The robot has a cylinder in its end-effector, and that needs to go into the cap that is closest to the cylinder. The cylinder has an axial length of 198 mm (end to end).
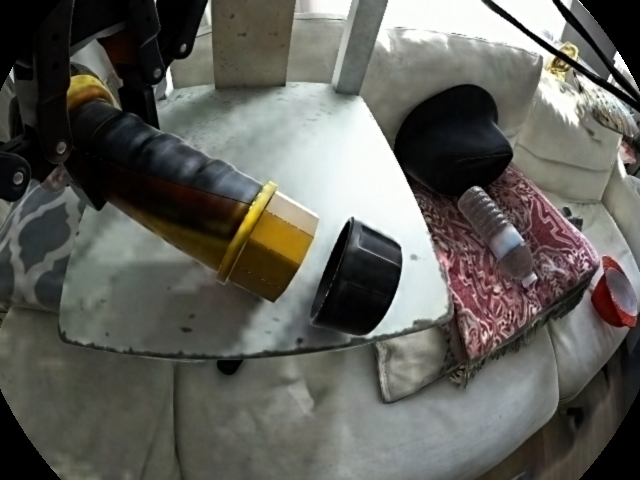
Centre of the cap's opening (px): (329, 269)
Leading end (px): (292, 257)
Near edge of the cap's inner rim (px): (336, 271)
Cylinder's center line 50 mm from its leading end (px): (197, 205)
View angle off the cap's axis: 84 degrees
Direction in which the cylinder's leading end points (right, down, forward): [0.85, 0.48, 0.24]
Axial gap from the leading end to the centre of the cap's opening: 18 mm
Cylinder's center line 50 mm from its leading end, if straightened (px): (200, 219)
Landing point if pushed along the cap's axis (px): (328, 271)
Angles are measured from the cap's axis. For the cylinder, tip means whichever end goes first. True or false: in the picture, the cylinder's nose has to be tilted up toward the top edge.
True
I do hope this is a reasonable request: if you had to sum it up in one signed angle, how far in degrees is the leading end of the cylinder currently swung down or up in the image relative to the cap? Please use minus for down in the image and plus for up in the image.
-6°
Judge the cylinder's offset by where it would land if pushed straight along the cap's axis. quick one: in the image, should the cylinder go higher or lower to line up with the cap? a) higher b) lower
a
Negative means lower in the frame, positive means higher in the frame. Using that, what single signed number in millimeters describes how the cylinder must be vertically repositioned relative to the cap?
+1 mm
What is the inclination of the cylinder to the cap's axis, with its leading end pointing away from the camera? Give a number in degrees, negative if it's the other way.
13
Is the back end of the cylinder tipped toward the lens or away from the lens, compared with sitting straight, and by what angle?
Toward the lens, 13°
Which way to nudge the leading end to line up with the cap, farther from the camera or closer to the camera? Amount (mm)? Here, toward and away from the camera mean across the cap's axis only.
Hard to tell from this view: somewhere between 19 mm closer and 0 mm. A closer look or another angle would help.
